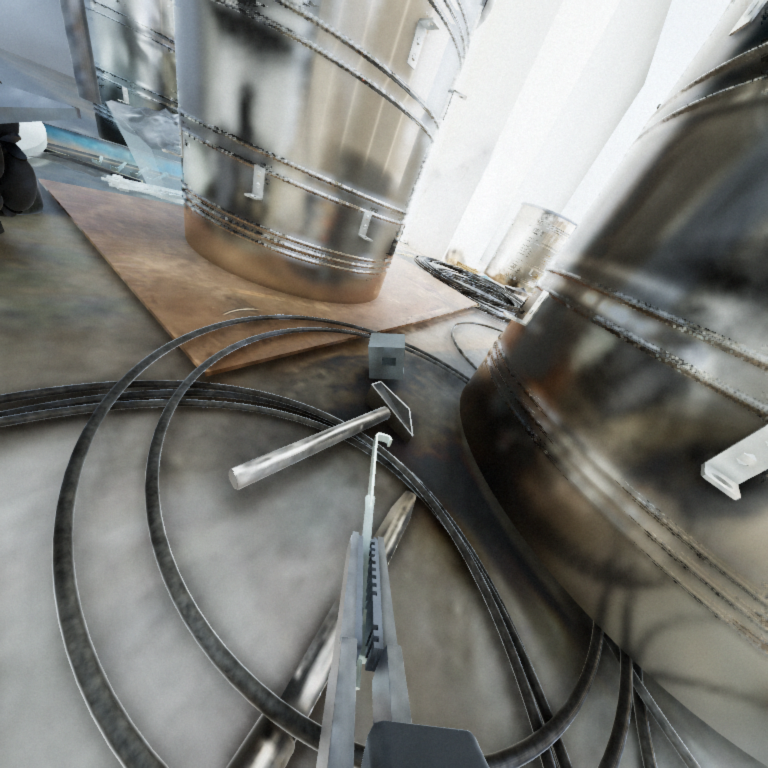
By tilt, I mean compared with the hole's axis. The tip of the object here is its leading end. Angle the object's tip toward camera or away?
toward

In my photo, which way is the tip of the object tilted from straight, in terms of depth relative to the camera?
Away from the camera

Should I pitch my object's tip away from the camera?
No.

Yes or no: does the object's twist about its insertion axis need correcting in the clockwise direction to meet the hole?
No
